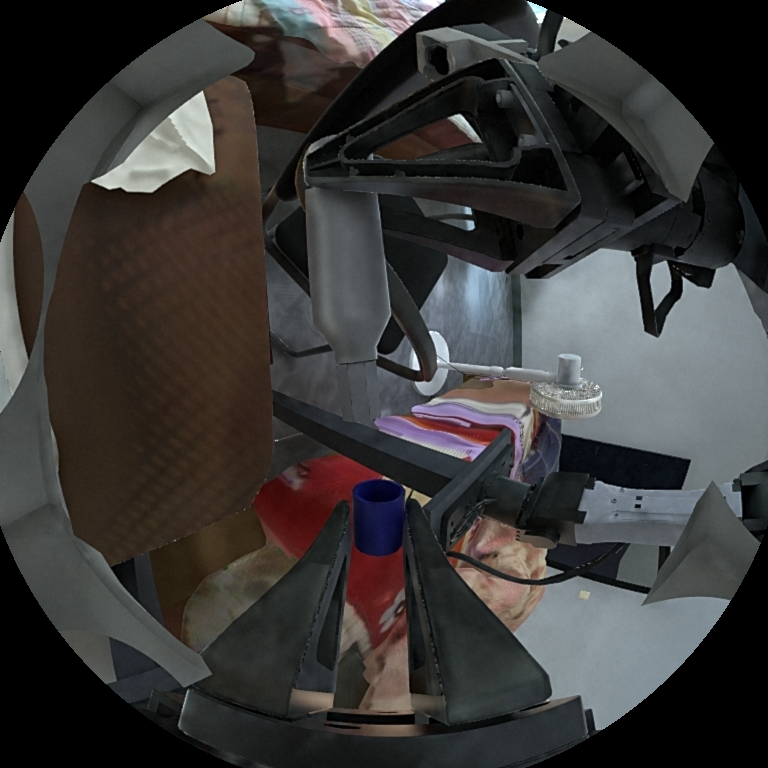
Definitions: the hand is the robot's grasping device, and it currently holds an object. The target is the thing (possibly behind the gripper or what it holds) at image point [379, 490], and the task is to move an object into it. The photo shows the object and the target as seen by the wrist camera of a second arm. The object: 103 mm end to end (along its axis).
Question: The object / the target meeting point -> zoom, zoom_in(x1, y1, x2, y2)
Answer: zoom_in(190, 220, 550, 580)
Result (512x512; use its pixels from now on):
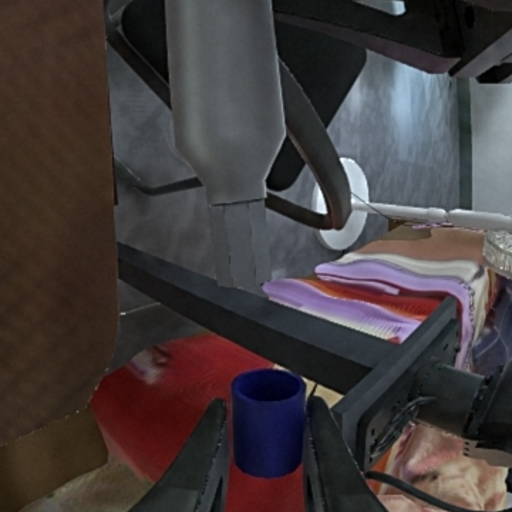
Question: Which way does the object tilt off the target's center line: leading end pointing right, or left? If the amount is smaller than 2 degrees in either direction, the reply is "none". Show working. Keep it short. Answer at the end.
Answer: Leading end at (244, 279)
50 mm back along its center line: (222, 70)
If it were straight, that would be at (248, 68)
The difference has a component of 25.8 px left
At about 4.25 px/mm, that's 25.8 / 4.25 = 6.1 mm
Its rear end leans asin(6.1 / 50) = 7° that way, so its leading end points right
=> right
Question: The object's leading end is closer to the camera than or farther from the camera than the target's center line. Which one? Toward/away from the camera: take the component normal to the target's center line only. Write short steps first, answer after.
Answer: Leading end at (244, 279), target at (268, 385)
Gap along the axis ≈ 23.5 mm
Pushed straight in, it lands at (244, 369)
Its miss has a component of 15.7 px farther from the camera
Scale that way ≈ 1.86 px/mm
Offset = 15.7 / 1.86 = 8.4 mm
=> farther
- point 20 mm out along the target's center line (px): (270, 304)
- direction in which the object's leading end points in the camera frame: [0.10, 0.99, 0.12]
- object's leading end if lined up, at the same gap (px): (270, 289)
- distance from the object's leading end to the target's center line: 10.3 mm
